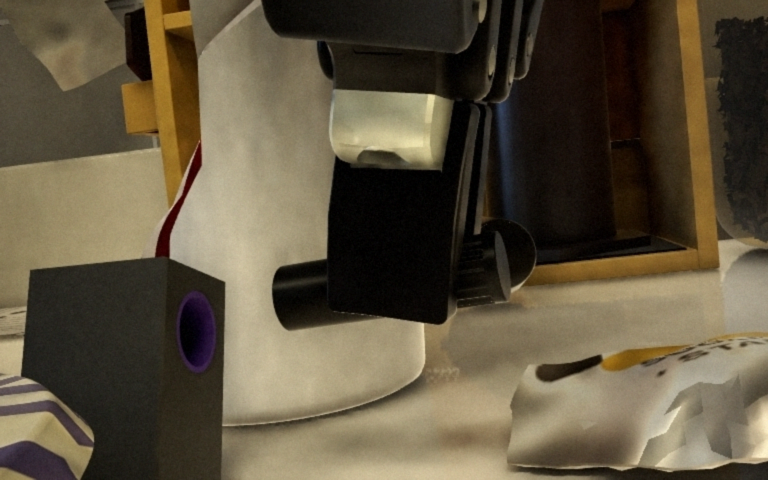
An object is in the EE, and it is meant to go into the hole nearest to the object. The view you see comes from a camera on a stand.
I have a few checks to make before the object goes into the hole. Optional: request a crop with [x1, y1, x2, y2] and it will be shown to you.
[150, 80, 550, 480]
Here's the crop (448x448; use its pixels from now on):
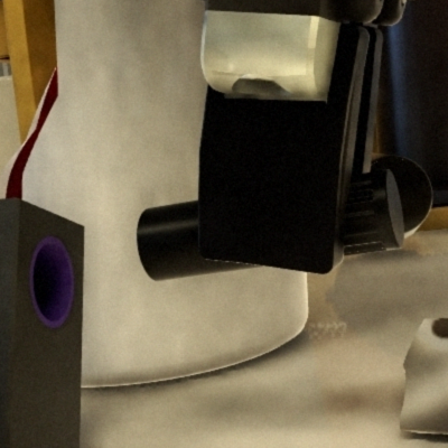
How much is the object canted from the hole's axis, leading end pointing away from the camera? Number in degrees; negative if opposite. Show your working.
Leading end at (152, 244)
30 mm back along its center line: (321, 219)
If it were straight, that would be at (325, 230)
The difference has a component of 2.3 px toward the camera
At about 1.15 px/mm, that's 2.3 / 1.15 = 2.0 mm
Its rear end leans asin(2.0 / 30) = 4° that way, so its leading end points away from the camera
=> 4
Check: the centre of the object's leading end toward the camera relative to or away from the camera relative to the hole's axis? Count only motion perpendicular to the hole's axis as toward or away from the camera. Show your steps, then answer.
Leading end at (152, 244), hole at (52, 281)
Gap along the axis ≈ 16.3 mm
Pushed straight in, it lands at (66, 252)
Its miss has a component of 15.0 px away from the camera
Scale that way ≈ 2.76 px/mm
Offset = 15.0 / 2.76 = 5.4 mm
=> away
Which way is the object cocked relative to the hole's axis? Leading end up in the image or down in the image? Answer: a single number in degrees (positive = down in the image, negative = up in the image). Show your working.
Leading end at (152, 244)
30 mm back along its center line: (321, 219)
If it were straight, that would be at (325, 230)
The difference has a component of 11.0 px up in the image
At about 6.21 px/mm, that's 11.0 / 6.21 = 1.8 mm
Its rear end leans asin(1.8 / 30) = 3° that way, so its leading end points down in the image
=> 3
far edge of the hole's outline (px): (71, 279)
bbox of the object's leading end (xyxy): [135, 208, 168, 281]
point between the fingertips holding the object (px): (277, 248)
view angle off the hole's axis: 62°
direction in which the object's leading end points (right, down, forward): [-0.94, 0.16, 0.30]
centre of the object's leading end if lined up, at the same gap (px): (142, 274)
